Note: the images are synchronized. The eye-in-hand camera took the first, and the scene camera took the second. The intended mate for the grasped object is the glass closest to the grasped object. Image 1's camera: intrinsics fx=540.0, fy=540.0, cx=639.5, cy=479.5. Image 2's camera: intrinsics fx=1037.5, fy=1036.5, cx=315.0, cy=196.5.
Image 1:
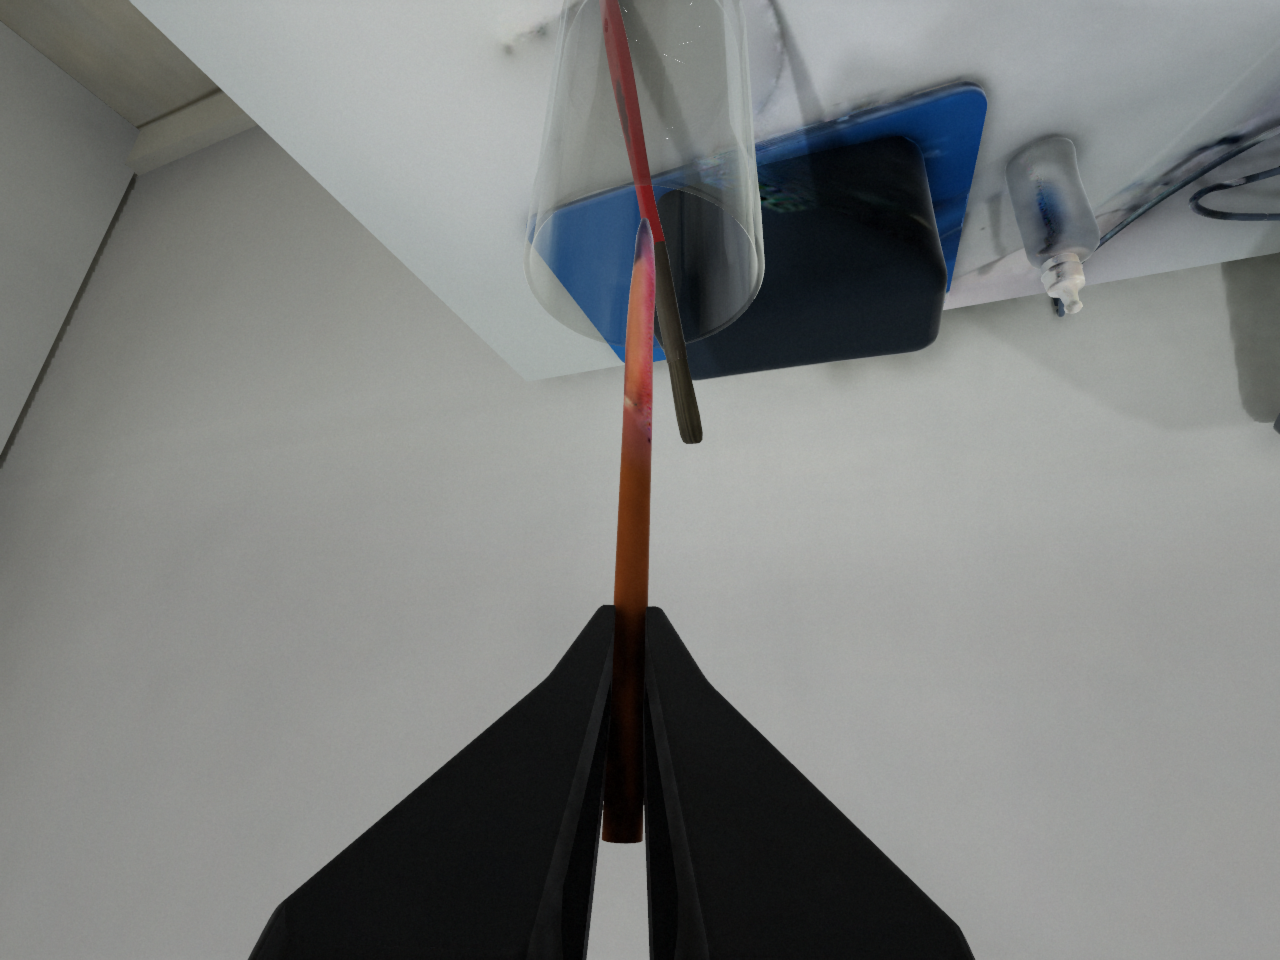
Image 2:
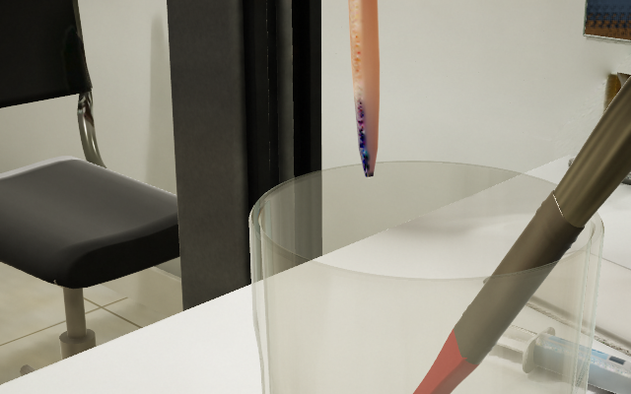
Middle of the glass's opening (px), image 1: (643, 281)
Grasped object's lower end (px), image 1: (644, 219)
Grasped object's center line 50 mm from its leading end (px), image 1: (639, 353)
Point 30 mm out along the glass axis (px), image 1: (640, 355)
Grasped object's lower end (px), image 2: (369, 177)
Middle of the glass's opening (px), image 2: (424, 211)
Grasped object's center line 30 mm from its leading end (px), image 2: (365, 62)
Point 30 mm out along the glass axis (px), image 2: (427, 88)
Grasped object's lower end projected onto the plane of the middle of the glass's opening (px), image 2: (369, 179)
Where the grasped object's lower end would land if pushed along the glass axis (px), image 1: (644, 218)

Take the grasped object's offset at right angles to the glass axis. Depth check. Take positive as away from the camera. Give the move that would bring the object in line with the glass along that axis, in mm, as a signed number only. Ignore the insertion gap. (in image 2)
-24

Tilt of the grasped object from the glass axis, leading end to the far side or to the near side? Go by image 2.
Near side

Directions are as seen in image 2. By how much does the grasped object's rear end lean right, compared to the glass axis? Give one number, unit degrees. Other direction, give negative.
-2.5

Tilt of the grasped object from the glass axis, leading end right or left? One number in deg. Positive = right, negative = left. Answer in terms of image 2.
2.5

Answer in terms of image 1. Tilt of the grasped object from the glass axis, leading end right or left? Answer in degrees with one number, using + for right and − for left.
0.1
